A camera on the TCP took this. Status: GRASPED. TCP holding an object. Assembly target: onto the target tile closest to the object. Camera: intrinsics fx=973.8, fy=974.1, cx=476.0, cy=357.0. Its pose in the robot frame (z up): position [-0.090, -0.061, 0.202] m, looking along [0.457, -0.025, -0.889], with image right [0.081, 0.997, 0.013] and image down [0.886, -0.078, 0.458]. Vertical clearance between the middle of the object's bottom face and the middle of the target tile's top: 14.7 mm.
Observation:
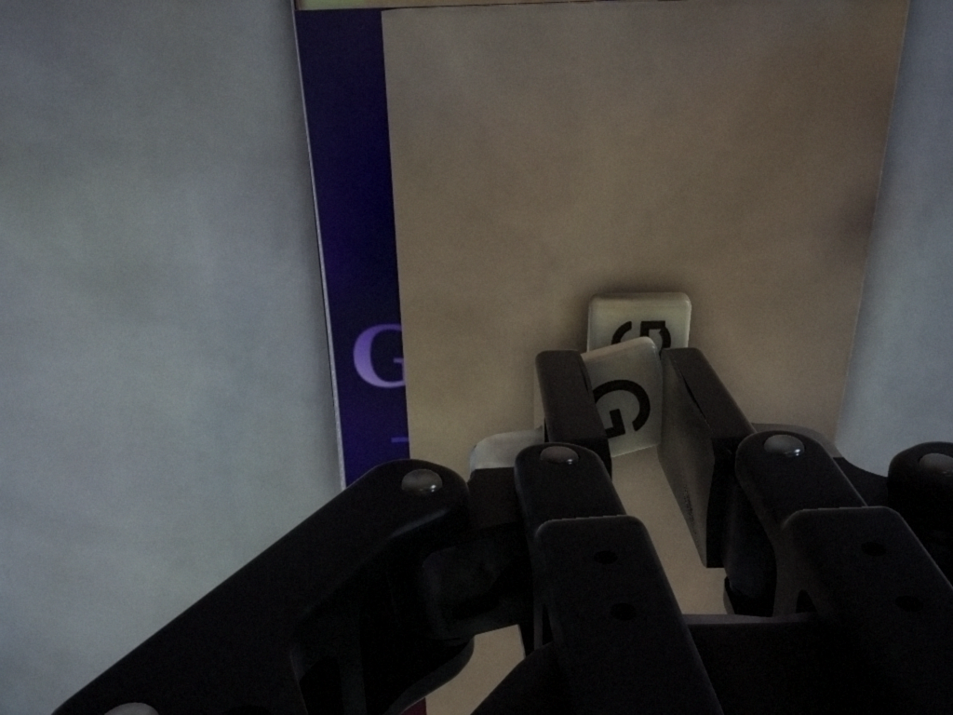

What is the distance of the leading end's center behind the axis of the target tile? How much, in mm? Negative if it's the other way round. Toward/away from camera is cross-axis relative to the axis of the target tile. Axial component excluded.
0.2

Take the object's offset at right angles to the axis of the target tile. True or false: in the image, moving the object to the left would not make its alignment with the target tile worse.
False

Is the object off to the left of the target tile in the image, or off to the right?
It's off to the left.

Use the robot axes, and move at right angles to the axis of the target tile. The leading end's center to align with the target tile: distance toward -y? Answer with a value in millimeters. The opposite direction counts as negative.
-7.5

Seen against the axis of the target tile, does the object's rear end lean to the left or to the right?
right

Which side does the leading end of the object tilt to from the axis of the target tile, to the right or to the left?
left

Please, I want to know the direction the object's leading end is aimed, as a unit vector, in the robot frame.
[0.17, -0.03, -0.98]
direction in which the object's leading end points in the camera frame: [-0.03, -0.30, 0.95]
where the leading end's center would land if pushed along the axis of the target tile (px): (600, 359)

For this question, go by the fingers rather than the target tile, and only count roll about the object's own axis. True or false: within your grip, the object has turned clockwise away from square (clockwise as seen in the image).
False

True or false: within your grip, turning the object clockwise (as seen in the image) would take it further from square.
False

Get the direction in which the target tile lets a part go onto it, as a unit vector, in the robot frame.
[0.00, 0.00, -1.00]
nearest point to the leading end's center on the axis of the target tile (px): (652, 383)
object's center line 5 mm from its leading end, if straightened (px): (614, 410)
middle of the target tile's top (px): (639, 346)
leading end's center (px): (610, 396)

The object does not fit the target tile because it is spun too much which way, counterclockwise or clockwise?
counterclockwise

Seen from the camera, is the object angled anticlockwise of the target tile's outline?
Yes

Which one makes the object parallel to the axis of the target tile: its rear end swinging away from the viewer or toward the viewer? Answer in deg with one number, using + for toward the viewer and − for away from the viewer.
-9

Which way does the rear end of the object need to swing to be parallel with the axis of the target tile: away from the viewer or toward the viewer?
away
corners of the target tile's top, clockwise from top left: (591, 301), (693, 299), (685, 389), (587, 391)
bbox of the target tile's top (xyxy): [587, 299, 693, 391]
